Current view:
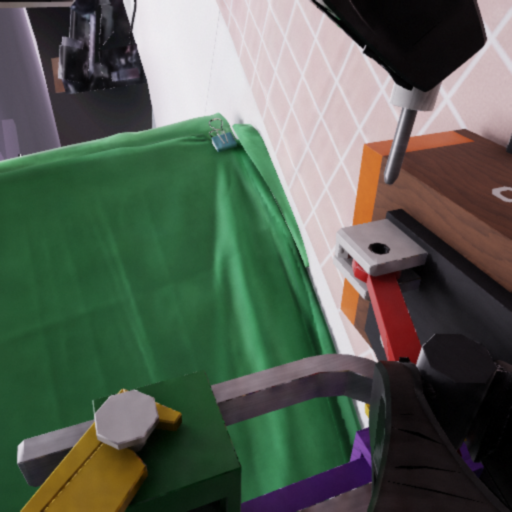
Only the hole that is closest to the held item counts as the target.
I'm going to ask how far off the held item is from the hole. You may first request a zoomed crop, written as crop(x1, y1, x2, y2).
crop(290, 80, 510, 300)
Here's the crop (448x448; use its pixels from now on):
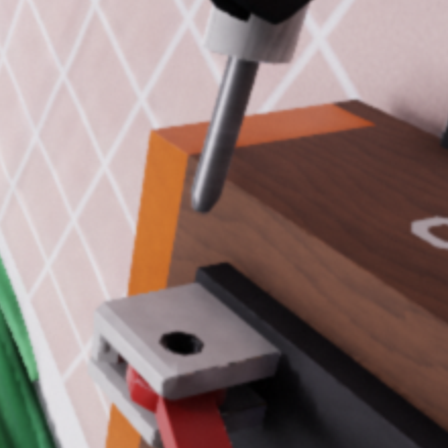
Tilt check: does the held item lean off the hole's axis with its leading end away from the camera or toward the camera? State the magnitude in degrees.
Toward, 9°
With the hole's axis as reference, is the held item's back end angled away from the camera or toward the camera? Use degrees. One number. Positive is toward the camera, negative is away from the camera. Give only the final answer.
-9
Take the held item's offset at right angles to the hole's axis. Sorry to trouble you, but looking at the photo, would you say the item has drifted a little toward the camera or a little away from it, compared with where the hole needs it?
toward
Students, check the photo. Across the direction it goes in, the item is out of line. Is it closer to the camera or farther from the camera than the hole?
Closer
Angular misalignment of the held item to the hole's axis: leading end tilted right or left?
Left
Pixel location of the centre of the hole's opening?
(181, 343)
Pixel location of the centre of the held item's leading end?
(200, 211)
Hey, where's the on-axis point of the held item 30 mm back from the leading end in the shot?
(252, 29)
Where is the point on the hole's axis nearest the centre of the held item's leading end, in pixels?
(208, 204)
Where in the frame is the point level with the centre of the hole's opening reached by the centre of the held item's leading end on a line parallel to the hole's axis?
(174, 351)
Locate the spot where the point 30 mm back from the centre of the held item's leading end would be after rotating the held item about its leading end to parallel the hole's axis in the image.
(233, 32)
